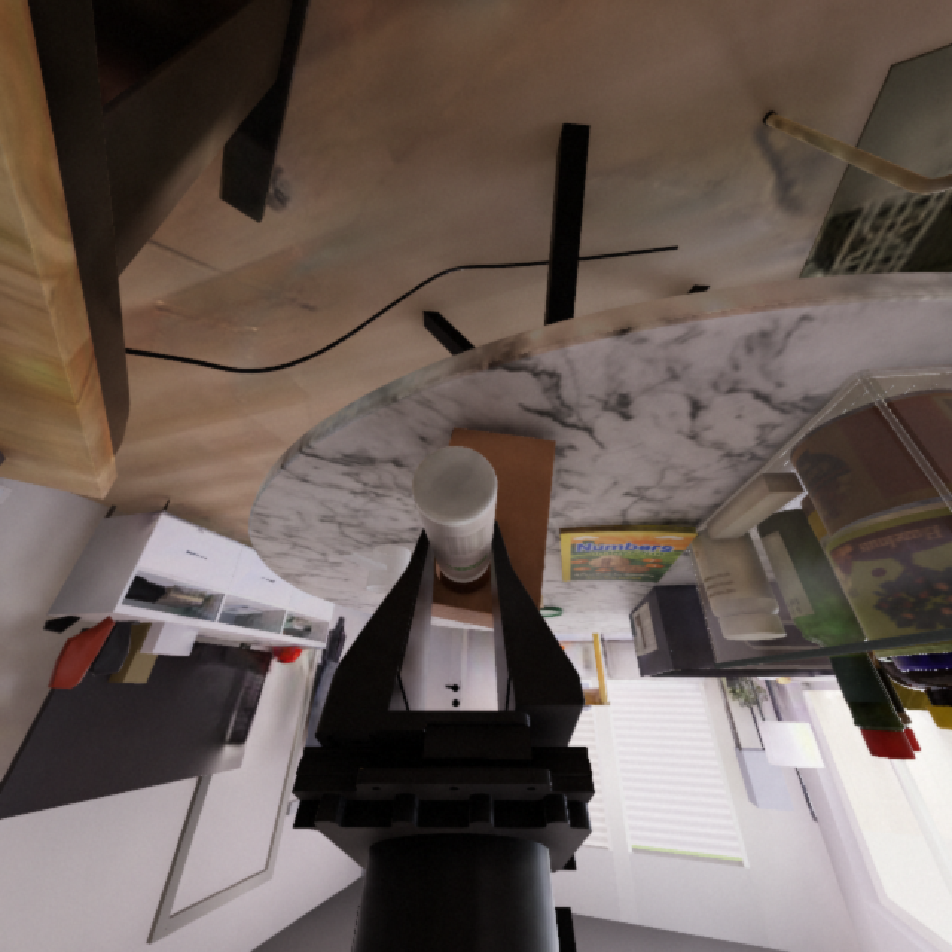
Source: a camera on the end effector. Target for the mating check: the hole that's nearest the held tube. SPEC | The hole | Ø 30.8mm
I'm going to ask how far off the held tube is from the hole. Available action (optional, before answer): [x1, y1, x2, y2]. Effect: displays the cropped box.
[370, 450, 590, 670]
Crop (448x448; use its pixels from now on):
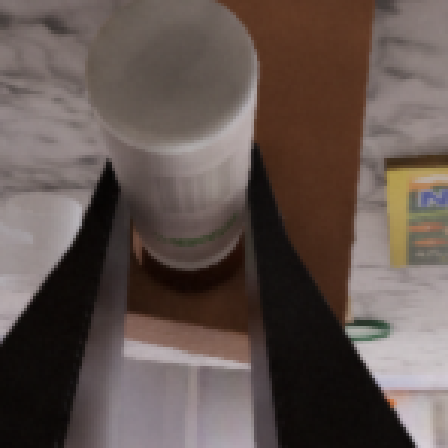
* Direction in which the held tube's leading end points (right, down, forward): [0.01, 0.49, 0.87]
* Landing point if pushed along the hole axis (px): [191, 221]
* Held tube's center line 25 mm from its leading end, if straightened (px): [183, 178]
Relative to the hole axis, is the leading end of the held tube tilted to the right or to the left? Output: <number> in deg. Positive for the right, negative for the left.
-1
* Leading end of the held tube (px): [190, 214]
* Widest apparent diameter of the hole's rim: 119 px
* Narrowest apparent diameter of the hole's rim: 115 px
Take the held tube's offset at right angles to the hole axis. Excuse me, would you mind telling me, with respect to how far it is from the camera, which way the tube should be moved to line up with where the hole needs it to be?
Nearer the camera
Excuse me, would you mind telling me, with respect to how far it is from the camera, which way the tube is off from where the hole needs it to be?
Too far from the camera
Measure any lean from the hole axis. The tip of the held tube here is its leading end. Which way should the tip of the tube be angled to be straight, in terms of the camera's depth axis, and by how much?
Toward the camera, 2°
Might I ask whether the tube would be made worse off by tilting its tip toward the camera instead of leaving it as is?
No
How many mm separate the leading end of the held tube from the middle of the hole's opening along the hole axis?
Hard to tell from this far: about 2 to 23 mm. A closer look would settle it.
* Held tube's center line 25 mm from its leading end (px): [186, 180]
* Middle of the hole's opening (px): [192, 232]
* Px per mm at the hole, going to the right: 3.8
